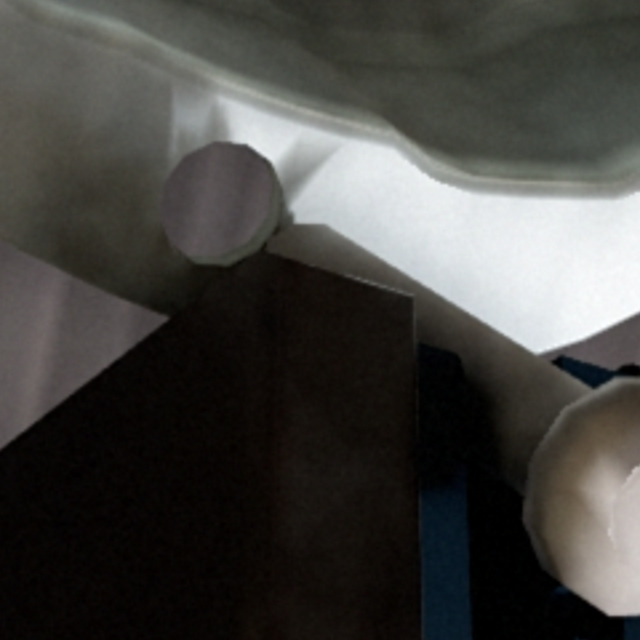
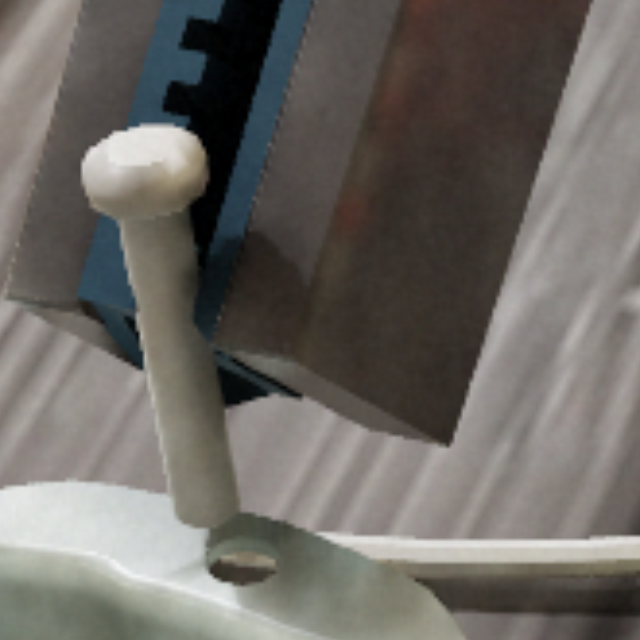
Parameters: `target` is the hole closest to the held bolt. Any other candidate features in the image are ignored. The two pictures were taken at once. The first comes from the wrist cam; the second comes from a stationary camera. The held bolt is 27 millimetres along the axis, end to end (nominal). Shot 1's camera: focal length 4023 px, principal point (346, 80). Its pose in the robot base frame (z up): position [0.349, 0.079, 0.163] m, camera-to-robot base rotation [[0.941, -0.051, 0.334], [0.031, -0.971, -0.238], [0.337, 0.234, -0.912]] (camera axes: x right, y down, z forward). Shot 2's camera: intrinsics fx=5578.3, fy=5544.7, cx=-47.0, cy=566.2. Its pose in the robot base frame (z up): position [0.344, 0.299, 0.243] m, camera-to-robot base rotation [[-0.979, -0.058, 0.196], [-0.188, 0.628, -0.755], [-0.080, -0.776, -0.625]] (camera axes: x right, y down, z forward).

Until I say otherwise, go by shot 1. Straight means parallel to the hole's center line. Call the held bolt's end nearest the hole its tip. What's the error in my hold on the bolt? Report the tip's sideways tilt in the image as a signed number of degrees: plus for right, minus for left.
-5°
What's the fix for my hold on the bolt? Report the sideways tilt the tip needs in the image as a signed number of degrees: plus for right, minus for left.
5°
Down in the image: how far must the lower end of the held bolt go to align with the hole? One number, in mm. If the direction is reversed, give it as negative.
-2
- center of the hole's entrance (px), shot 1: (220, 204)
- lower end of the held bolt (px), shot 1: (297, 272)
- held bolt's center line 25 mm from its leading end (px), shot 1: (629, 490)
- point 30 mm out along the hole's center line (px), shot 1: (532, 469)
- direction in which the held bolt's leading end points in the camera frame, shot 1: [-0.42, -0.23, 0.88]
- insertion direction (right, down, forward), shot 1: [-0.34, -0.23, 0.91]
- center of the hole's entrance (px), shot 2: (243, 561)
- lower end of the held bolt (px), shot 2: (208, 514)
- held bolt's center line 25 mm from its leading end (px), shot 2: (147, 181)
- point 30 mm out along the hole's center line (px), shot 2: (218, 158)
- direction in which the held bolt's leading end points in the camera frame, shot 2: [0.17, 0.78, 0.61]
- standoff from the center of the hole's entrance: 2 mm
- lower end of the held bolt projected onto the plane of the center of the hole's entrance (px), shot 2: (209, 535)
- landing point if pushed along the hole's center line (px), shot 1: (282, 260)
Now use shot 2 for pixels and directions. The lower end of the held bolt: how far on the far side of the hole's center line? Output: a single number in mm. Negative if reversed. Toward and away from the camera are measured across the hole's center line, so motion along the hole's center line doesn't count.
3
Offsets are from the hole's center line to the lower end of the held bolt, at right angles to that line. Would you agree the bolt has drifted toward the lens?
No
